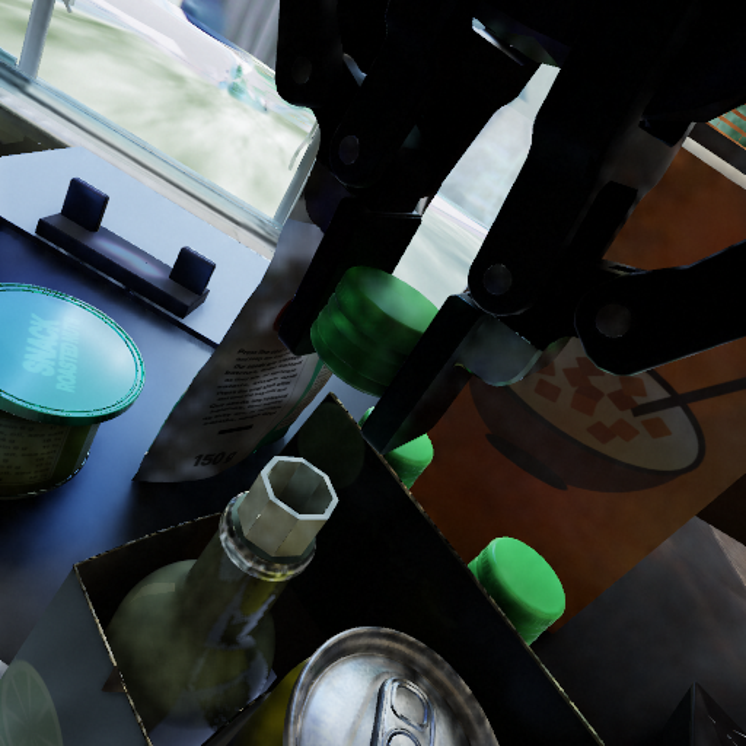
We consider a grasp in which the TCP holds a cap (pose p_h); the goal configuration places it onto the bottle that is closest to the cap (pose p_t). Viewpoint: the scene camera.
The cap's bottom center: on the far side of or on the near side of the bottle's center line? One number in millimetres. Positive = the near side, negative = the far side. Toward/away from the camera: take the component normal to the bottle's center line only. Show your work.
Bottom at [360, 362], bottle at [301, 486]
Gap along the axis ≈ 35.0 mm
Pushed straight on, it lands at [289, 470]
Its miss has a component of 6.8 px to the far side
Scale that way ≈ 2.66 px/mm
Offset = 6.8 / 2.66 = 2.6 mm
So: -2.6
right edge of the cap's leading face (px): [408, 395]
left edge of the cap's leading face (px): [311, 329]
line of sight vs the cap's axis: 64 degrees
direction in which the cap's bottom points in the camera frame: [-0.50, 0.74, 0.45]
